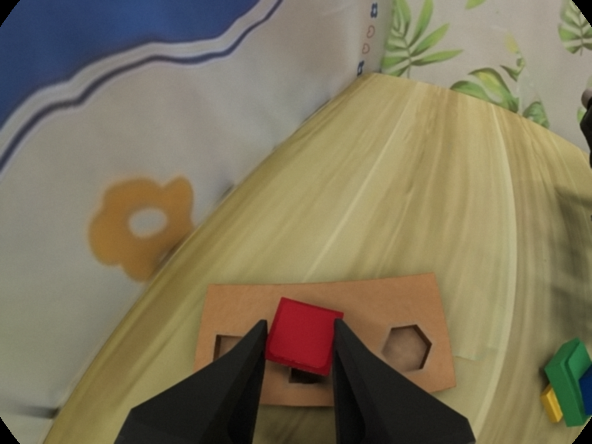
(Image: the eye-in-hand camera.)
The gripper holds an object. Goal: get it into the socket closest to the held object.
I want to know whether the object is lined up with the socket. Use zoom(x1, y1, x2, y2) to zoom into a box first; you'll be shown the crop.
zoom(240, 280, 380, 420)
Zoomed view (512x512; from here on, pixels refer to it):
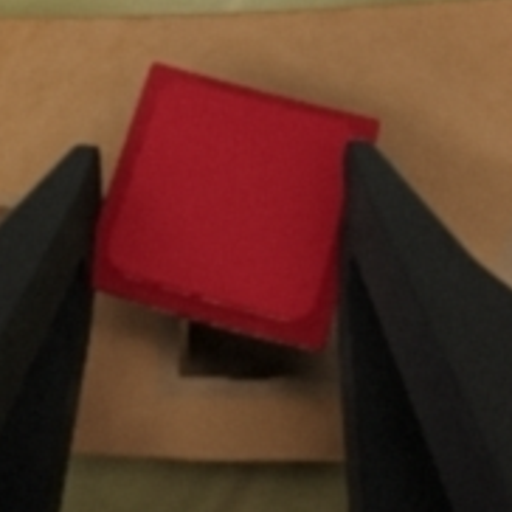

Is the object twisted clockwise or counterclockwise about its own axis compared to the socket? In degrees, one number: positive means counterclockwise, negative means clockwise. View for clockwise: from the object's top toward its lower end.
-15

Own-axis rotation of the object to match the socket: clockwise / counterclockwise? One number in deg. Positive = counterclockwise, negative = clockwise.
15

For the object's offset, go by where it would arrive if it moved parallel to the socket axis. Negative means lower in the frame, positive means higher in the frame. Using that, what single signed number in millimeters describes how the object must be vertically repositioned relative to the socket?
-6.0 mm

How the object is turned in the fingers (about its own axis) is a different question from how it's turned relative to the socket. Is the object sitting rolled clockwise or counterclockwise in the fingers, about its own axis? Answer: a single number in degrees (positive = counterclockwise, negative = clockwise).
-13

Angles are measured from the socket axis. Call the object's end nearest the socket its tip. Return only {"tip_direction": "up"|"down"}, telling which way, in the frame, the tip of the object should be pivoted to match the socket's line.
{"tip_direction": "down"}

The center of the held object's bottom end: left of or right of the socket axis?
Left

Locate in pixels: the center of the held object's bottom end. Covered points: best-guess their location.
(232, 214)

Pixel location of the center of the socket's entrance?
(284, 279)

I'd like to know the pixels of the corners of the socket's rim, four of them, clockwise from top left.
(184, 185), (383, 178), (391, 373), (178, 377)

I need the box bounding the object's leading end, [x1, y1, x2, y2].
[85, 81, 369, 351]

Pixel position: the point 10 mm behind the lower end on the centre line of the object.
(234, 202)

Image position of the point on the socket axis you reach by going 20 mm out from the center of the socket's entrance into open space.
(276, 260)

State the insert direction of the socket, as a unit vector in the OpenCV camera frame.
[0.13, 0.63, 0.76]

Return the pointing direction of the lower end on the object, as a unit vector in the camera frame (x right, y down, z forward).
[0.00, 0.59, 0.81]

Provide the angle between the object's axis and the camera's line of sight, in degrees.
9

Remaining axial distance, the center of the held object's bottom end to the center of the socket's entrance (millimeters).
Can't tell exactly when looking along the axis: probably 14 to 30 mm. A look from the side would help.

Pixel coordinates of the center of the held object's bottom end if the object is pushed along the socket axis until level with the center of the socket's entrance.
(248, 246)
